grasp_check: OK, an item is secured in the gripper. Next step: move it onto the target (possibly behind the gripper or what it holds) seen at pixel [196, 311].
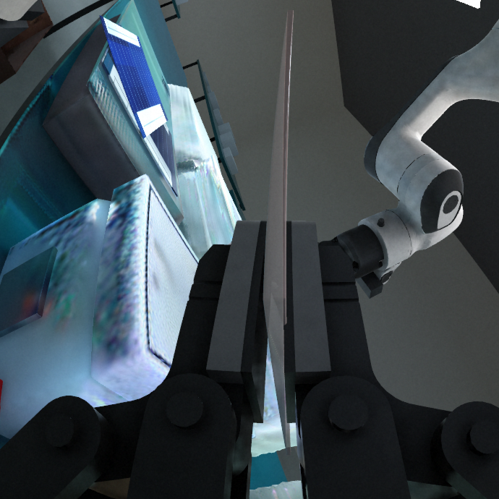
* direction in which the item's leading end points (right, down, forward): [-0.99, 0.00, -0.12]
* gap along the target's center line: 56.6 mm
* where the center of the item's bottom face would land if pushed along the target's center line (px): (186, 309)
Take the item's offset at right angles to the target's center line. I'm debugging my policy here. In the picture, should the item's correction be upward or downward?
Downward
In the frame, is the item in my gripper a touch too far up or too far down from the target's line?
up
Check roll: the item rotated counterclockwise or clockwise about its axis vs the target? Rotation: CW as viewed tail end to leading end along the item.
counterclockwise
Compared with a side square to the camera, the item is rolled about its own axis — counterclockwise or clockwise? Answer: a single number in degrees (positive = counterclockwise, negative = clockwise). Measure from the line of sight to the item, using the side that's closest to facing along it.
-35
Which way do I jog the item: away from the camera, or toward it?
away
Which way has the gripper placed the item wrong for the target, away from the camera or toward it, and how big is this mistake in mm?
Toward the camera, 17.3 mm.
